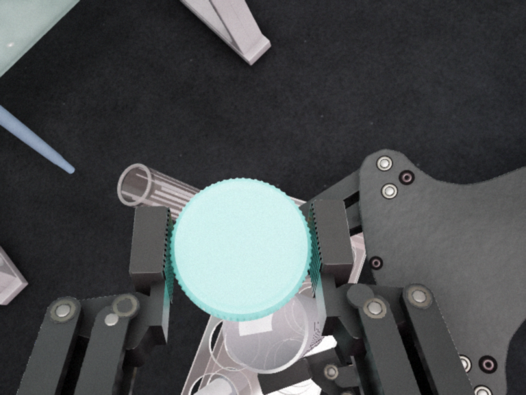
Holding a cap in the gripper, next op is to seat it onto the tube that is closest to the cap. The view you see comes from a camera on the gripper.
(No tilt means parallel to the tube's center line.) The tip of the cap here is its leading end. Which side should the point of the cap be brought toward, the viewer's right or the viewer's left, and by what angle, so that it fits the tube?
The viewer's right, 14°
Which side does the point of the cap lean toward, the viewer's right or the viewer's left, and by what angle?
The viewer's left, 14°
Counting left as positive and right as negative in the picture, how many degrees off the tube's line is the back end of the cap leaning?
-14°
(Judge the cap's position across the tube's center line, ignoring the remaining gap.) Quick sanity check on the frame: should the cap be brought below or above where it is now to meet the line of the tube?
Below
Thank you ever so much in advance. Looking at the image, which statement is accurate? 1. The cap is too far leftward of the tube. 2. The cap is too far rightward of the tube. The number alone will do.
2
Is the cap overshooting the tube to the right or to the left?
right
